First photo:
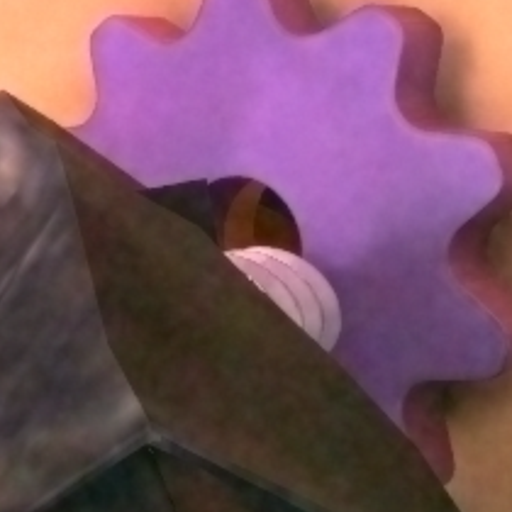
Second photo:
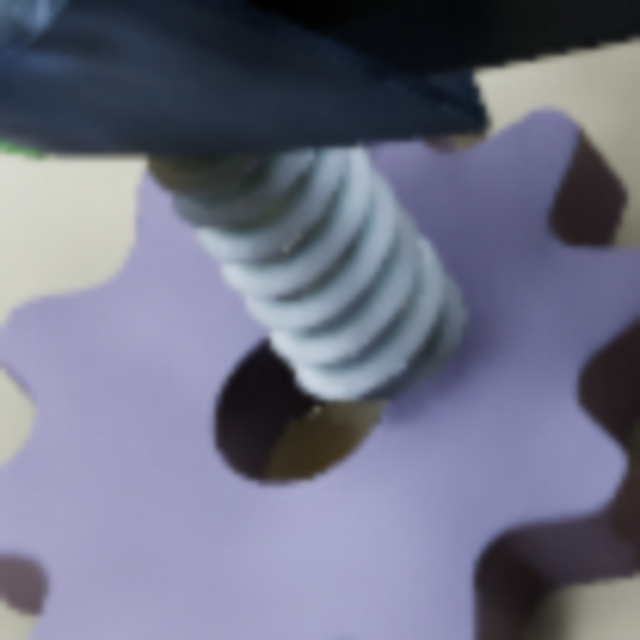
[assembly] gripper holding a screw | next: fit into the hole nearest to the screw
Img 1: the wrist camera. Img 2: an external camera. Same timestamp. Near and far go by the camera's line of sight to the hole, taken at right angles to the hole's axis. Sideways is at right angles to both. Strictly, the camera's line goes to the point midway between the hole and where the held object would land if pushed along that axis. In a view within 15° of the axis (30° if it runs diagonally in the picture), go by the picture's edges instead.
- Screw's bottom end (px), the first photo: (289, 307)
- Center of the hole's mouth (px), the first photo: (238, 246)
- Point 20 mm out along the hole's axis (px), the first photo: (117, 264)
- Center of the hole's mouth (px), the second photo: (300, 400)
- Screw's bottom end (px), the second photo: (394, 339)
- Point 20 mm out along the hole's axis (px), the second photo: (174, 245)
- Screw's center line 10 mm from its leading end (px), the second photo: (335, 255)
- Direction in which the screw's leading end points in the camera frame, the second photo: [0.44, 0.58, 0.68]
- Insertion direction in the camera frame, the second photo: [0.46, 0.54, 0.71]
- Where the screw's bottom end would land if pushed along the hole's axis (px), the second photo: (399, 345)
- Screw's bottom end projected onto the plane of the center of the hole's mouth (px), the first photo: (293, 306)
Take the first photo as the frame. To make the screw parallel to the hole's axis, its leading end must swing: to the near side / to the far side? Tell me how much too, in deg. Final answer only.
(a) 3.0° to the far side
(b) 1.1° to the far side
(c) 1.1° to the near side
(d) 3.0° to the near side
d
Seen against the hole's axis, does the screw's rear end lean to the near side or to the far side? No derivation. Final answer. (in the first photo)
Near side
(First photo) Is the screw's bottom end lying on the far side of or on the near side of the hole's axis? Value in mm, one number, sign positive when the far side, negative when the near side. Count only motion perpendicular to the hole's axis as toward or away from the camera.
-4.6
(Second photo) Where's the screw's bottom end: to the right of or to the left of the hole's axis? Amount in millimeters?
7.6 mm right
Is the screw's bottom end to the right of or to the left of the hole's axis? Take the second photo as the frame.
Right
